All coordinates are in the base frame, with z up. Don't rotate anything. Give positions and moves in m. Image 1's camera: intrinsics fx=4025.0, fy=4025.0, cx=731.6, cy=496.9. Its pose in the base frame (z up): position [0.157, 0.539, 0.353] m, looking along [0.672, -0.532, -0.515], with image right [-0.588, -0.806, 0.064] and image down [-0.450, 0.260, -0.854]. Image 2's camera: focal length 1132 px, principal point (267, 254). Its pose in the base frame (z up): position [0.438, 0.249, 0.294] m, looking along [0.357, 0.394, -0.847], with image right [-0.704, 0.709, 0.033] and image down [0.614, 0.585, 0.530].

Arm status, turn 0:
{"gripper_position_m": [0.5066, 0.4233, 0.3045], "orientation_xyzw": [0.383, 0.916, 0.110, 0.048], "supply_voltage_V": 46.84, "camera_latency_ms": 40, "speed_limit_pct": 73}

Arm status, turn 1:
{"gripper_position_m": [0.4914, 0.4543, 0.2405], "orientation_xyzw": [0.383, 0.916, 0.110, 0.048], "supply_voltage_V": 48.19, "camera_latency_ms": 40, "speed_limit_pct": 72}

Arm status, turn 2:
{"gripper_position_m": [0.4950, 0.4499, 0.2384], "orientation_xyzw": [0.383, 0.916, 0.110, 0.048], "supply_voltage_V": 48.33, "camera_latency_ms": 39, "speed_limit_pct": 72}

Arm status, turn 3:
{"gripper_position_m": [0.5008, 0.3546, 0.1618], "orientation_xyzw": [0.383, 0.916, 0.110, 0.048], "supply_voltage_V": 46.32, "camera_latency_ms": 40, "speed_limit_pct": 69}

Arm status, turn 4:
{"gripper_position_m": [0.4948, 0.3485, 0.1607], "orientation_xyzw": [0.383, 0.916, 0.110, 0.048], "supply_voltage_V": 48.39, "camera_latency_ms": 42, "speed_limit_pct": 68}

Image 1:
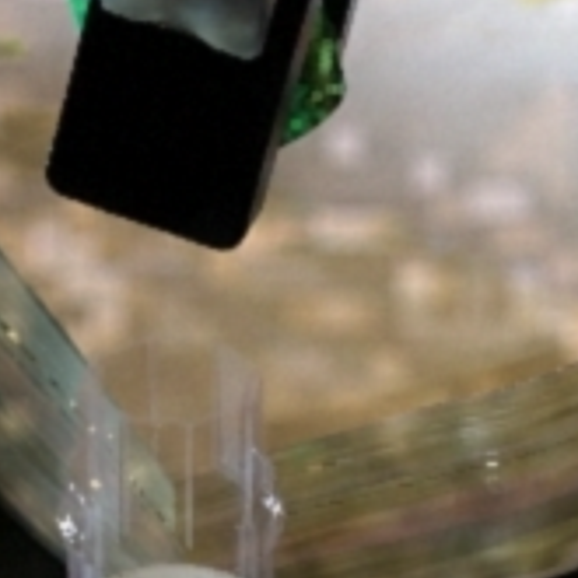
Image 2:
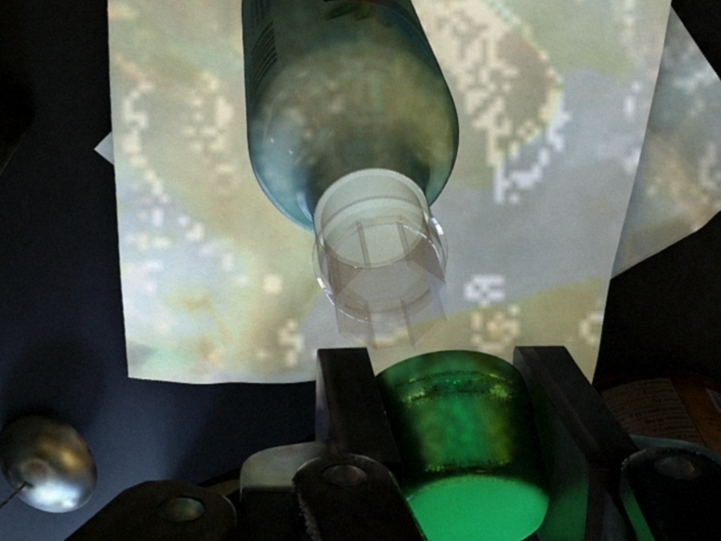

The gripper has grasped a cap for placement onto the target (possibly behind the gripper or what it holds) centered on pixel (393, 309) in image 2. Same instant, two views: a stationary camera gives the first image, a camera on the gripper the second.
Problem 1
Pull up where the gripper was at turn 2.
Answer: [0.4950, 0.4499, 0.2384]
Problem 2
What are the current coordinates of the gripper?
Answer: [0.4948, 0.3485, 0.1607]
